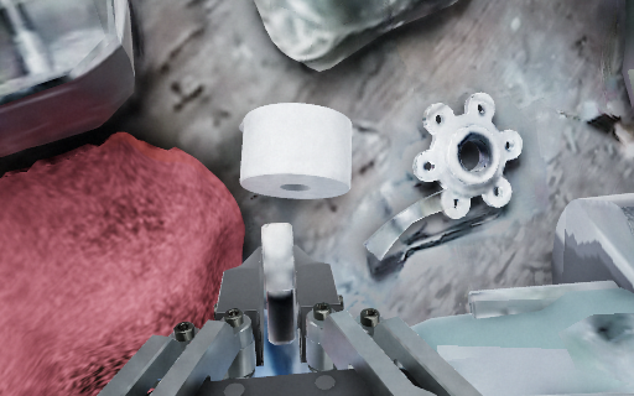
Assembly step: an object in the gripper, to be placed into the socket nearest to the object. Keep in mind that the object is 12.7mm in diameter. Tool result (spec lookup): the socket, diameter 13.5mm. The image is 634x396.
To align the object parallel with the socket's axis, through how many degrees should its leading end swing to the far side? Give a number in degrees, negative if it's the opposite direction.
8
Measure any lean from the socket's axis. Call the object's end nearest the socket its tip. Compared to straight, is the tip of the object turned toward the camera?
Yes
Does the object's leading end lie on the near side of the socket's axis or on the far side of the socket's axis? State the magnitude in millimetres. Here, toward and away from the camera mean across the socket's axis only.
Can't tell exactly from this view: probably between 11.0 mm to the near side and 1.0 mm to the near side. I'd look again from closer, or from another side.
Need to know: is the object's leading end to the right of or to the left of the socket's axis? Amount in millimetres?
Left, 7.1 mm
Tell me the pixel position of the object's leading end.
(276, 223)
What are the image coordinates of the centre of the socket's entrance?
(295, 187)
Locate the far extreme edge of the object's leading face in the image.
(276, 223)
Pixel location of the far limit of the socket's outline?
(295, 191)
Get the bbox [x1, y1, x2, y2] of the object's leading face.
[261, 222, 291, 224]
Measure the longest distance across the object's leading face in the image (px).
31 px
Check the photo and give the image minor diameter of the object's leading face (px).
0 px
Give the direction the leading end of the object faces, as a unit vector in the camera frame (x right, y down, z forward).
[-0.05, -1.00, 0.07]
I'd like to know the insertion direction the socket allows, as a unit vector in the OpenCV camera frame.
[0.04, -0.98, 0.21]
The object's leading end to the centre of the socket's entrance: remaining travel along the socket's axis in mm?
16.5 mm
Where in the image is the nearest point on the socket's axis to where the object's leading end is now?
(293, 225)
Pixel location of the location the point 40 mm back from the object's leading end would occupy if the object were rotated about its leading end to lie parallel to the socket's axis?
(271, 322)
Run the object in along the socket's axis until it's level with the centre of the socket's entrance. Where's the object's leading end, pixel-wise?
(278, 184)
